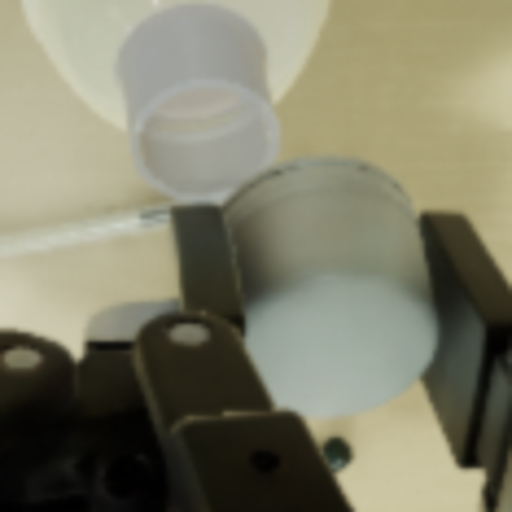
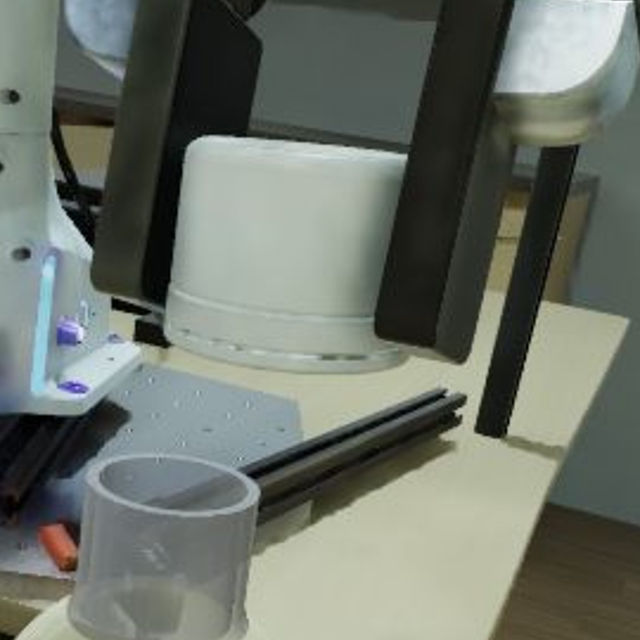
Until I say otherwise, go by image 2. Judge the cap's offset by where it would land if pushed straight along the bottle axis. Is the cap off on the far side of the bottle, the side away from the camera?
No
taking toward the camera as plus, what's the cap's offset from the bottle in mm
+6.4 mm
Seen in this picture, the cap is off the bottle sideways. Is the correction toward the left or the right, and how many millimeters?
Toward the left, 12.6 mm
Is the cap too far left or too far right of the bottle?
right
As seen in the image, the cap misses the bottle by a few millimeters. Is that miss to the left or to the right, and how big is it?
To the right, 12.6 mm
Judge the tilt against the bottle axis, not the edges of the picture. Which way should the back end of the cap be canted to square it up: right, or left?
It should be canted right.
